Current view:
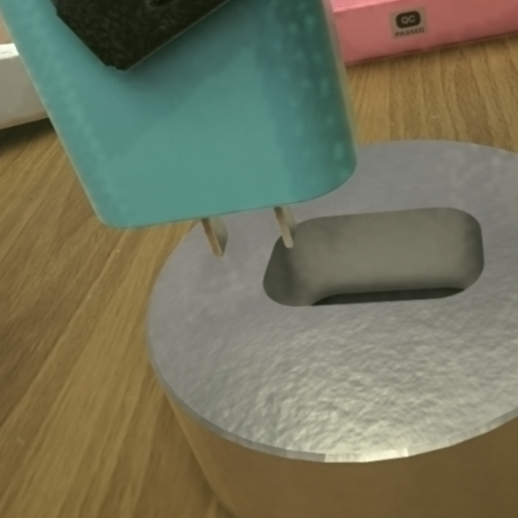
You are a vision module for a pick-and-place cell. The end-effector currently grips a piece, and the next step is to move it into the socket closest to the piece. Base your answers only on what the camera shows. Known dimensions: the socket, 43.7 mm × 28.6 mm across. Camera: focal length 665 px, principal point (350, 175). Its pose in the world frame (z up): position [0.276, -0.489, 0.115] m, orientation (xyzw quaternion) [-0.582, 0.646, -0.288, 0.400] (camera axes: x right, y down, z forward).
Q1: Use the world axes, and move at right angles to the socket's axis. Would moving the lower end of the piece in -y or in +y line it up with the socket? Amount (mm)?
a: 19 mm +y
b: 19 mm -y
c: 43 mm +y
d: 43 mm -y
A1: b

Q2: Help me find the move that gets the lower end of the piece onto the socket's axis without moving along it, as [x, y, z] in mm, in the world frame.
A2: [11.5, -18.7, 0.0]

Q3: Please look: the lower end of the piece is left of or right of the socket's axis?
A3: Left

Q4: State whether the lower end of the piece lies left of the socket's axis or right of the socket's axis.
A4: Left

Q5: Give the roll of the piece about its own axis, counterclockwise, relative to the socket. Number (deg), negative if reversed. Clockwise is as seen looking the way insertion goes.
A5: 6

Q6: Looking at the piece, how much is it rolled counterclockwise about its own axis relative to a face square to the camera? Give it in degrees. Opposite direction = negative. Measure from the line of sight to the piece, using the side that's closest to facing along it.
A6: -19

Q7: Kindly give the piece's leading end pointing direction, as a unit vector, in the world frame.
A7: [0.01, -0.01, -1.00]

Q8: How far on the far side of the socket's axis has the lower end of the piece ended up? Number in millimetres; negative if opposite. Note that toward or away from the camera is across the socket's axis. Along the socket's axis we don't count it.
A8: -8

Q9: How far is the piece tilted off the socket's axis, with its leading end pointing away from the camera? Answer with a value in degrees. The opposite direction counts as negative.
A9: 0
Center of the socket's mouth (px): (372, 253)
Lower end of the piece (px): (257, 244)
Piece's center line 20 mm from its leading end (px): (224, 148)
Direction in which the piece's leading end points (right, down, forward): [0.19, 0.83, 0.52]
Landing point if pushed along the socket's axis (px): (277, 305)
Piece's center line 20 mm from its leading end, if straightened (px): (226, 148)
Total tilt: 1 degree
